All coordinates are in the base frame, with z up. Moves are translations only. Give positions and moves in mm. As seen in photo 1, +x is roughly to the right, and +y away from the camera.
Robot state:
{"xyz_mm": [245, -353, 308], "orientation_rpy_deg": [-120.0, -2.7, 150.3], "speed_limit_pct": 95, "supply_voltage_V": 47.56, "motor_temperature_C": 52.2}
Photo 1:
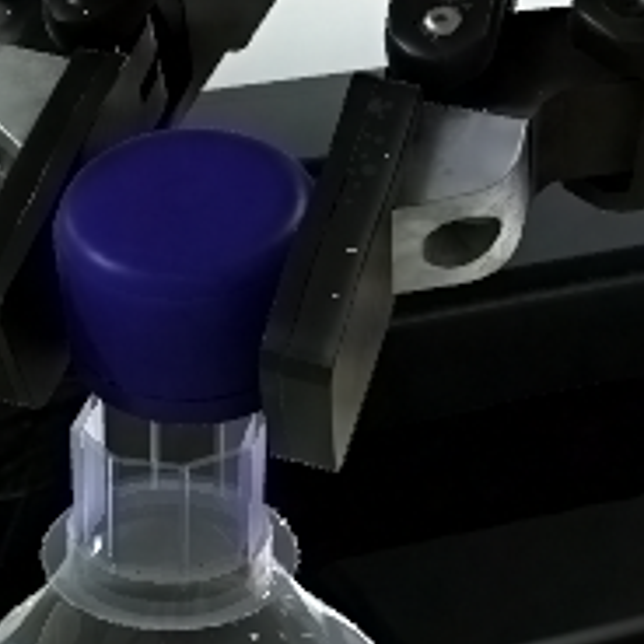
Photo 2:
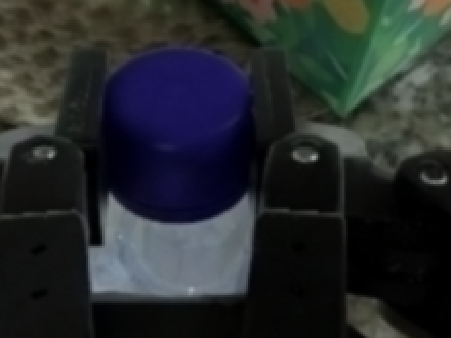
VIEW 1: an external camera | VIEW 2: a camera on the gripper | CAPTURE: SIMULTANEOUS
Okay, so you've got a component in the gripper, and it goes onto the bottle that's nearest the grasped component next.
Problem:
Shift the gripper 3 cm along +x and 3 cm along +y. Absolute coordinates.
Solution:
[275, -323, 308]
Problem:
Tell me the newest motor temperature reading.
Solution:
52.2 C
